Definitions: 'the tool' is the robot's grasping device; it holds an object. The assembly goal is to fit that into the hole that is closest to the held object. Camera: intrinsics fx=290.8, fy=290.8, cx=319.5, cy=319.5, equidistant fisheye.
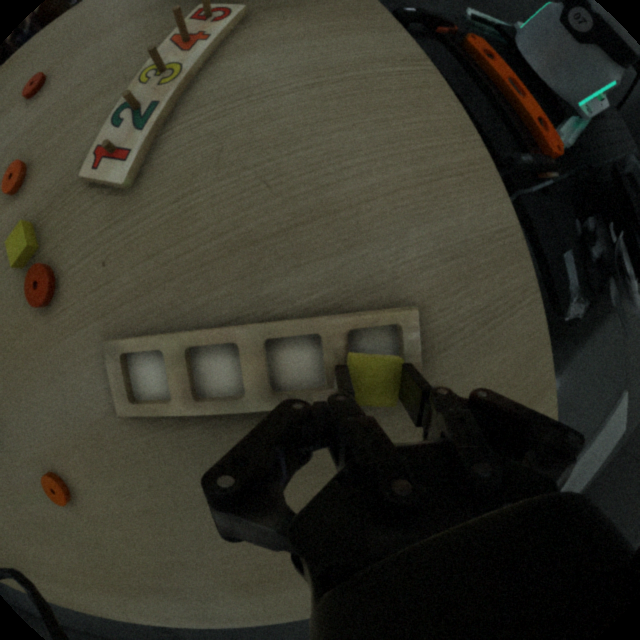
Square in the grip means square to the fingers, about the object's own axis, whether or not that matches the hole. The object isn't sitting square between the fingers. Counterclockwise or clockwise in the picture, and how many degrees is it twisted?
Clockwise, 6°

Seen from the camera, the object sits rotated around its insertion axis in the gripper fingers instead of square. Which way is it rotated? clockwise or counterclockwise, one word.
clockwise

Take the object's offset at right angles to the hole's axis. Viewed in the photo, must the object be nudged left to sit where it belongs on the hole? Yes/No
No

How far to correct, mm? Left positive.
-5.4 mm

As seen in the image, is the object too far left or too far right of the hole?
Too far left

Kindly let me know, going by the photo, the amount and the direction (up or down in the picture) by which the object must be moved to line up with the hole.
Up, 12.5 mm

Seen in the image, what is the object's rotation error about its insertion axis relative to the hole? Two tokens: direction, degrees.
clockwise 11

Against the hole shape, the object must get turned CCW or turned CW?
CCW
